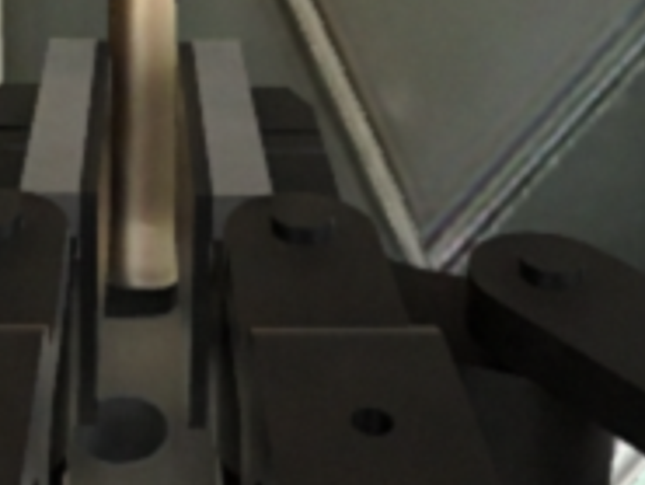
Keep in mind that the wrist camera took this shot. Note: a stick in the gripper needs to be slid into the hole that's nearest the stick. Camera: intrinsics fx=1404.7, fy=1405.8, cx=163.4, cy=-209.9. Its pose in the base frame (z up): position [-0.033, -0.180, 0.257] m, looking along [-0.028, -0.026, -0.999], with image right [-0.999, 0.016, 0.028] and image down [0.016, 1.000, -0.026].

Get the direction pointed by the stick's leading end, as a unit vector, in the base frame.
[0.03, 0.96, -0.27]
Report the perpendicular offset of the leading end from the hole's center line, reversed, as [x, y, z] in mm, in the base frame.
[1.9, 0.6, 1.8]
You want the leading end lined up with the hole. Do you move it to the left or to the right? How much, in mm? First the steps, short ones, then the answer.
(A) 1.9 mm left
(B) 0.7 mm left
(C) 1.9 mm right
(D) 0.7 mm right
Leading end at [141, 277], hole at [124, 291]
Gap along the axis ≈ 0.4 mm
Pushed straight in, it lands at [141, 280]
Its miss has a component of 17.1 px to the right
Scale that way ≈ 8.97 px/mm
Offset = 17.1 / 8.97 = 1.9 mm
So: A
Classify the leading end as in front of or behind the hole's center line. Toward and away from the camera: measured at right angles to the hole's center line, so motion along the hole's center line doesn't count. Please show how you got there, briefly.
Leading end at [141, 277], hole at [124, 291]
Gap along the axis ≈ 0.4 mm
Pushed straight in, it lands at [141, 280]
Its miss has a component of 10.5 px away from the viewer
Scale that way ≈ 5.58 px/mm
Offset = 10.5 / 5.58 = 1.9 mm
So: behind
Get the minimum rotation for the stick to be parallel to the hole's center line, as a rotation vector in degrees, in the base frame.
[-2, 0, 1]
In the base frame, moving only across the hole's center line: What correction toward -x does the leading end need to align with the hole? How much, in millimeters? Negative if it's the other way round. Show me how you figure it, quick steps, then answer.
Move to the right ≈ -1.9 mm, along [-1.00, 0.00, 0.00]
Move away from the viewer ≈ -1.9 mm, along [0.00, -0.31, -0.95]
x: -1.9 × -1.0 + -1.9 × 0.0 = 1.9 mm
So: -1.9
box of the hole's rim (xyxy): [69, 266, 178, 317]
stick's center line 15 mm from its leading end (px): [142, 156]
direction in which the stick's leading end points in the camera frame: [-0.02, 0.97, 0.24]
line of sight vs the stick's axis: 57°
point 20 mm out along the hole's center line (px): [121, 130]
